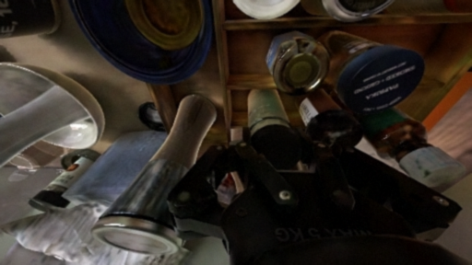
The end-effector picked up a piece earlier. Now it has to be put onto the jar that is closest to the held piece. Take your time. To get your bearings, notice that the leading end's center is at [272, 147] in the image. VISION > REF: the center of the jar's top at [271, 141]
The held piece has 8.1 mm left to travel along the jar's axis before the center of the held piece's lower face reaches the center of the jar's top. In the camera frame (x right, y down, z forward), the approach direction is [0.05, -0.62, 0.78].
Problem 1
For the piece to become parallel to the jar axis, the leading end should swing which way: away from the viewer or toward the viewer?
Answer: Toward

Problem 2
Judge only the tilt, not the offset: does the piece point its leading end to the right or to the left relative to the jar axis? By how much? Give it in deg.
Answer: Left, 5 degrees
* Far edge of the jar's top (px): [274, 155]
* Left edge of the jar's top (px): [250, 145]
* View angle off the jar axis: 43 degrees
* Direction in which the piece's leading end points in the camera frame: [0.01, -0.46, 0.89]
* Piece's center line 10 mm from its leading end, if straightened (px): [274, 154]
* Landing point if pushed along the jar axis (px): [271, 141]
